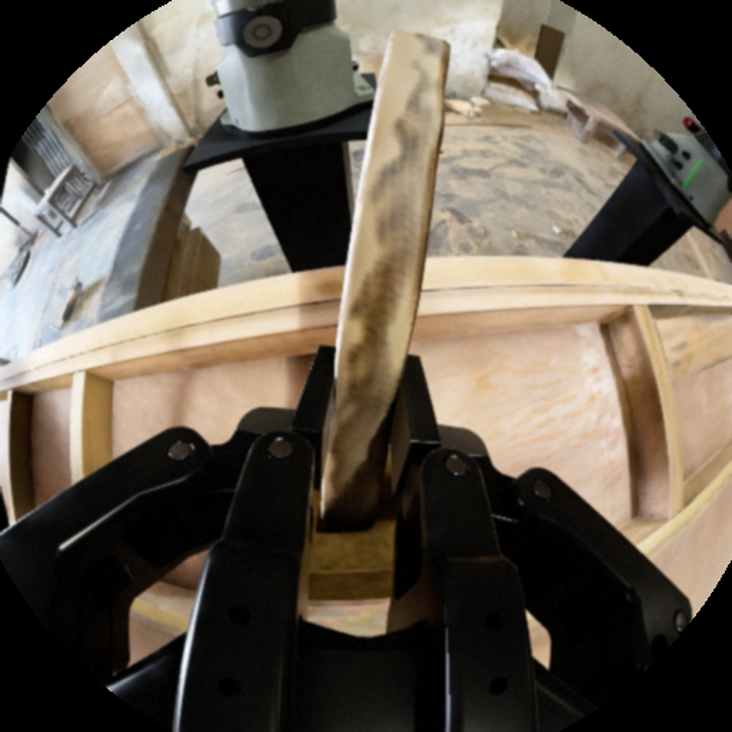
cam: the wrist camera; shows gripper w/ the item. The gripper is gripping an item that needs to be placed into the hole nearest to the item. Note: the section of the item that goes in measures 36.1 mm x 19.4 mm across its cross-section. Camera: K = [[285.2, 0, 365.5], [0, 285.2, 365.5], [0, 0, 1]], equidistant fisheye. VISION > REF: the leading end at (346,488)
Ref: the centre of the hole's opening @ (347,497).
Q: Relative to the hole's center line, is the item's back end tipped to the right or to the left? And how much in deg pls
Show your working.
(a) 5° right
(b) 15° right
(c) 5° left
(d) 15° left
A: Leading end at (346,488)
50 mm back along its center line: (364,369)
If it were straight, that would be at (323,367)
The difference has a component of 39.3 px to the right
At about 3.11 px/mm, that's 39.3 / 3.11 = 12.6 mm
Its back end leans asin(12.6 / 50) = 15° that way, so its leading end points to the left
Answer: b

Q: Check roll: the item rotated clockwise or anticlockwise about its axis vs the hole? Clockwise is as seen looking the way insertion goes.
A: Anticlockwise

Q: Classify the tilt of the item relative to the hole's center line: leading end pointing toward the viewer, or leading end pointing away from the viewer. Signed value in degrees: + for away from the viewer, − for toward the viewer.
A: 5

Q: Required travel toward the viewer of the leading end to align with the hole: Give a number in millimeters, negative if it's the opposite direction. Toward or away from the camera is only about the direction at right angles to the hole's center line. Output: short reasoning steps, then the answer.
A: Leading end at (346,488), hole at (347,497)
Gap along the axis ≈ 3.2 mm
Pushed straight in, it lands at (347,494)
Its miss has a component of 2.7 px away from the viewer
Scale that way ≈ 1.59 px/mm
Offset = 2.7 / 1.59 = 1.7 mm
Answer: 1.7

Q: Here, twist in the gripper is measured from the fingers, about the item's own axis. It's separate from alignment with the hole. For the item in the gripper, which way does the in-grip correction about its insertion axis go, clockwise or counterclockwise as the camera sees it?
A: clockwise

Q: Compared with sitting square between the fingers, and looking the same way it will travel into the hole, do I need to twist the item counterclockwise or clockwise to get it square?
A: clockwise

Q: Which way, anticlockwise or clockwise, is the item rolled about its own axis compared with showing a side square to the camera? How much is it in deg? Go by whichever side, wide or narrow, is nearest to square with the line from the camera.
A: 7° anticlockwise
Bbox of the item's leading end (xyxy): [319, 459, 375, 523]
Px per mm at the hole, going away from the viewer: 1.6
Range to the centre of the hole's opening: 11.7 cm
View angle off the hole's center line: 49°
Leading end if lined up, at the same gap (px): (345,491)
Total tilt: 15°
